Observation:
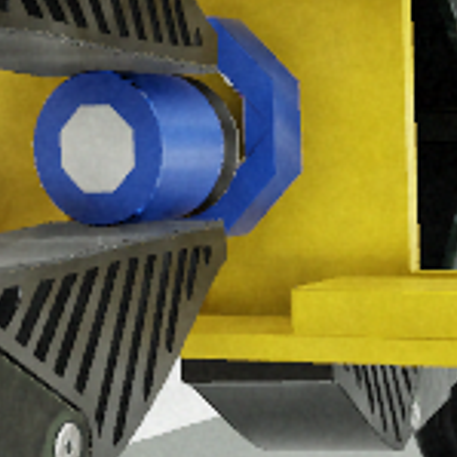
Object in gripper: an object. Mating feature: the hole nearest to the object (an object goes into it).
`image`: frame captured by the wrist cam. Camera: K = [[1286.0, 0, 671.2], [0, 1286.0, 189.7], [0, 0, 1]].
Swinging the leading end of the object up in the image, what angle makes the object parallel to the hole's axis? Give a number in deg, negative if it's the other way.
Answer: +1

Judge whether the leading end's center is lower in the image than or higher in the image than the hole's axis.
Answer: lower

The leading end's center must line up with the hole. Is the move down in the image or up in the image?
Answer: up

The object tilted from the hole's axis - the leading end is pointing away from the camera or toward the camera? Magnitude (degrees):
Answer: toward, 1°
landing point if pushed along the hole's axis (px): [224, 144]
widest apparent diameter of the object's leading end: 136 px
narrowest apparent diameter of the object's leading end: 116 px
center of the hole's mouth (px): [177, 128]
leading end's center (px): [185, 146]
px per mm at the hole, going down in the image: 6.1

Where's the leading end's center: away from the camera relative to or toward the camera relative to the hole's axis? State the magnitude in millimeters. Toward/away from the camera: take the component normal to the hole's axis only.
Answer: toward, 8.7 mm
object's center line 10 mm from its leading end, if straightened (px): [142, 148]
